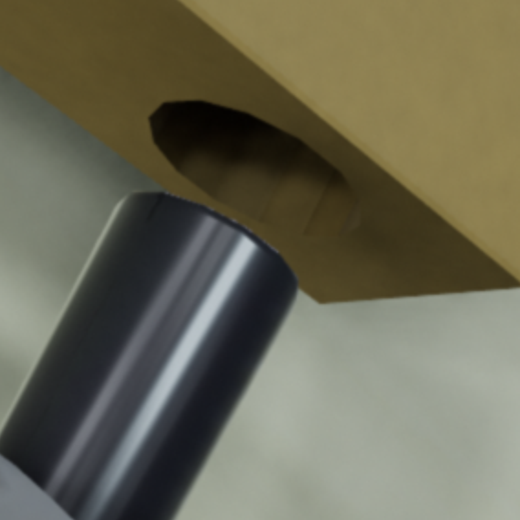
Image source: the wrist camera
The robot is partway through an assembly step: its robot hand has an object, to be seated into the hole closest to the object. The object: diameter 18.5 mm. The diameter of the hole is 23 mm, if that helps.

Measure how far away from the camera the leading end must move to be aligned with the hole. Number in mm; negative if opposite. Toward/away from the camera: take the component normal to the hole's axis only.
+5.8
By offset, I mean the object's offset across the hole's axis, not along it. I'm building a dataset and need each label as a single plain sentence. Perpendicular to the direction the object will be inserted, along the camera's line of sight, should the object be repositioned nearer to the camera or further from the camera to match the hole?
It should be repositioned further from the camera.
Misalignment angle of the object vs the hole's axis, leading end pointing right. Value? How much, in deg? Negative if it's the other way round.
+1
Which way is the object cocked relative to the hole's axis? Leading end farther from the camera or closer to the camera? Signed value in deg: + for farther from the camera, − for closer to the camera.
0
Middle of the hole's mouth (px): (254, 171)
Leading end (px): (210, 246)
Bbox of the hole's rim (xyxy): [149, 100, 361, 237]
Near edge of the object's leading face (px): (227, 214)
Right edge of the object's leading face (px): (300, 294)
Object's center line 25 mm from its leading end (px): (80, 489)
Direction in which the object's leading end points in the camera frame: [0.45, -0.85, 0.28]
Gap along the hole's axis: 10.9 mm
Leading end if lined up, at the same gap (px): (204, 266)
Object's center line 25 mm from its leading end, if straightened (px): (83, 490)
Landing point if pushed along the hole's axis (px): (262, 148)
